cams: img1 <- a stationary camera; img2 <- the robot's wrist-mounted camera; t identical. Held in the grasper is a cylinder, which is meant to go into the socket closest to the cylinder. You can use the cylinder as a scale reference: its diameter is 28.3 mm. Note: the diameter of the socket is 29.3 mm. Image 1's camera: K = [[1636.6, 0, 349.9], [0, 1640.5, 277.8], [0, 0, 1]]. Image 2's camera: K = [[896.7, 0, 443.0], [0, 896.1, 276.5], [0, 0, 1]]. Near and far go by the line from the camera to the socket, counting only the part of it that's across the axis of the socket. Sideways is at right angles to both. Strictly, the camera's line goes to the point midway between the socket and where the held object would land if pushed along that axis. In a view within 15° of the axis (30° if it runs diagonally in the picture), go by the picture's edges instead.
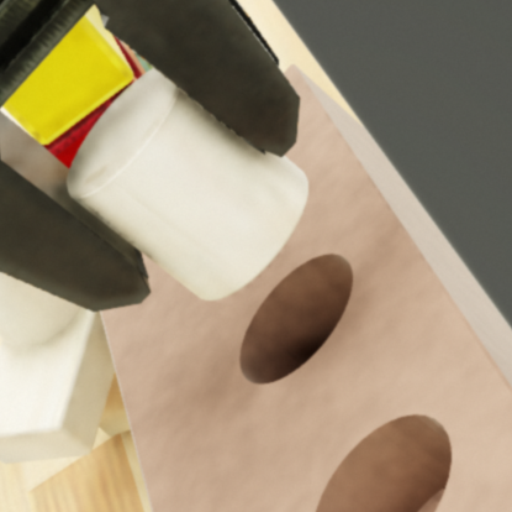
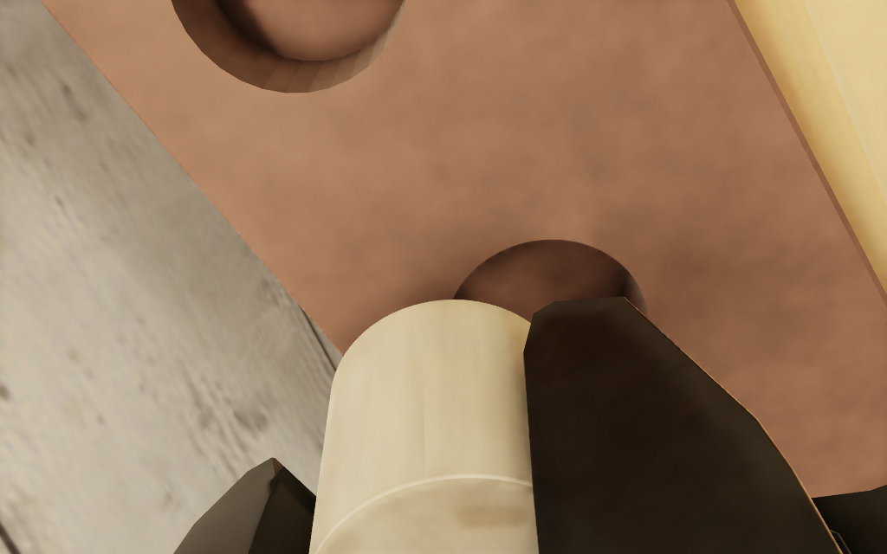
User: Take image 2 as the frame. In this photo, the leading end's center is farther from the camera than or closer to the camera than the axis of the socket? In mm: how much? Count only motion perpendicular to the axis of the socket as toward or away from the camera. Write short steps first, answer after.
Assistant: Image 2: leading end at (450, 401), socket at (546, 332)
Image 1: leading end at (251, 235), socket at (295, 317)
Let g be the gap along the axis, d the offset away from image 2's camera, and s the offset to the right in image 2
s ≈ -13.5 mm
In image 2 it looks 5.8 mm out along the axis: 0.51 g + 0.86 d + 0.09 s = 5.8
In image 1 it looks 14.9 mm out along the axis: 0.88 g + 0.36 d + 0.3 s = 14.9
Solving: g = 24.0 mm, d = -6.1 mm
Answer: 6.1 mm closer

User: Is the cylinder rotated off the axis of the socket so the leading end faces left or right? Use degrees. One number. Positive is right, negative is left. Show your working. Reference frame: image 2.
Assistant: Leading end at (450, 401)
20 mm back along its center line: (459, 520)
If it were straight, that would be at (453, 516)
The difference has a component of 4.9 px right
At about 10.11 px/mm, that's 4.9 / 10.11 = 0.5 mm
Its tail end leans asin(0.5 / 20) = 1° that way, so its leading end points left
Answer: -1

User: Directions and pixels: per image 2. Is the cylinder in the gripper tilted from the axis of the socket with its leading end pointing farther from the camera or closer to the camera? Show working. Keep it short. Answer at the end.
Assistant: If it were straight, the cylinder would be seen about 34° from end-on
It's seen about 36° from end-on
Its tail end leans 36 - 34 = 2° farther from the camera, so its leading end points closer to the camera
Answer: closer

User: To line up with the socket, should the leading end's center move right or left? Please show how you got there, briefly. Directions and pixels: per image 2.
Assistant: Leading end at (450, 401), socket at (546, 332)
Gap along the axis ≈ 24.0 mm
Pushed straight in, it lands at (448, 306)
Its miss has a component of 93.8 px left
Scale that way ≈ 6.97 px/mm
Offset = 93.8 / 6.97 = 13.5 mm
Answer: right
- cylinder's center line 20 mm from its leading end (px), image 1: (167, 165)
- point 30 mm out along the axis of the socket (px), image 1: (180, 225)
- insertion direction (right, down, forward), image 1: [0.67, 0.56, 0.48]
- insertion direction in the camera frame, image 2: [0.00, -0.44, 0.90]
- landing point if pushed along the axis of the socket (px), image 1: (344, 311)
